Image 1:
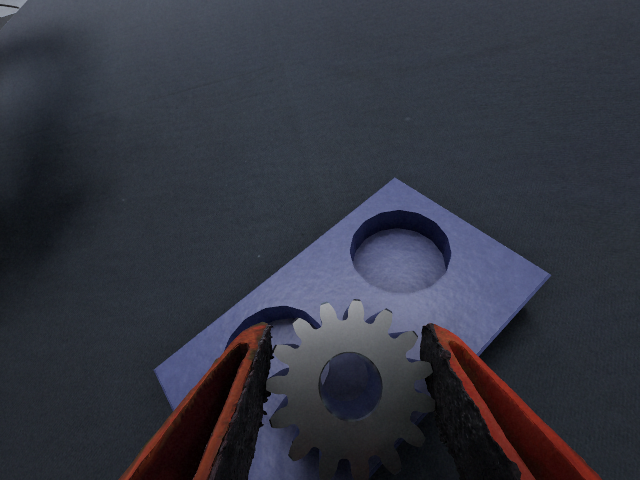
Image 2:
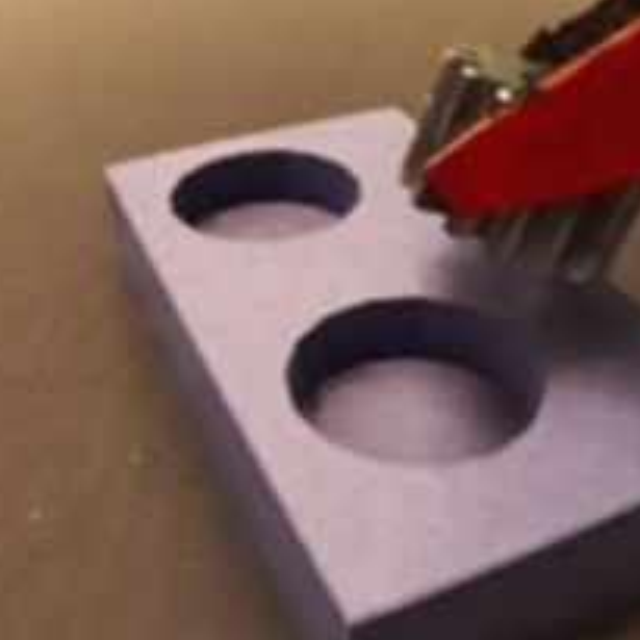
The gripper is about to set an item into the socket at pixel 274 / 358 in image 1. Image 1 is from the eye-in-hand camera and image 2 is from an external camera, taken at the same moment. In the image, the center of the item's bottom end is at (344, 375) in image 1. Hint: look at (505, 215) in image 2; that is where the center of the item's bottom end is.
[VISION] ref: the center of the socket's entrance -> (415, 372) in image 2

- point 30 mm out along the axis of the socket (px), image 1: (247, 334)
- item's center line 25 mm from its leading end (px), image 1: (350, 385)
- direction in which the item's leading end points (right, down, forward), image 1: [0.01, 0.30, 0.95]
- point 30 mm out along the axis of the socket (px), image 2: (425, 216)
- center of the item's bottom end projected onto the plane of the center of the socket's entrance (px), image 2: (497, 288)
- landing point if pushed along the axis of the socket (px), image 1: (348, 384)

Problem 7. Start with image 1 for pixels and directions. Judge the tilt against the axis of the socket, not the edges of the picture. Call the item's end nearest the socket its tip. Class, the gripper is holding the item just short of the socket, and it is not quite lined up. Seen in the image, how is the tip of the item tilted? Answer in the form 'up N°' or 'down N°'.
up 17°

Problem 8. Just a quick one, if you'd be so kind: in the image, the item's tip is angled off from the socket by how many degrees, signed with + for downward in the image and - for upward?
-17°

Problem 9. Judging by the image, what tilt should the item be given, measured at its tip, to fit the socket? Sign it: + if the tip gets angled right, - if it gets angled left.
8°

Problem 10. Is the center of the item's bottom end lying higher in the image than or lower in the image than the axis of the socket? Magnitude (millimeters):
lower, 10 mm

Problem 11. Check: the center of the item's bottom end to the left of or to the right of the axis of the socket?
right

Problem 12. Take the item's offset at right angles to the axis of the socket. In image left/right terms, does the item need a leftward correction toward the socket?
Yes

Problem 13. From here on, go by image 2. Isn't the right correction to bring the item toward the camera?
Yes

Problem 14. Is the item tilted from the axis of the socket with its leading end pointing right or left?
left
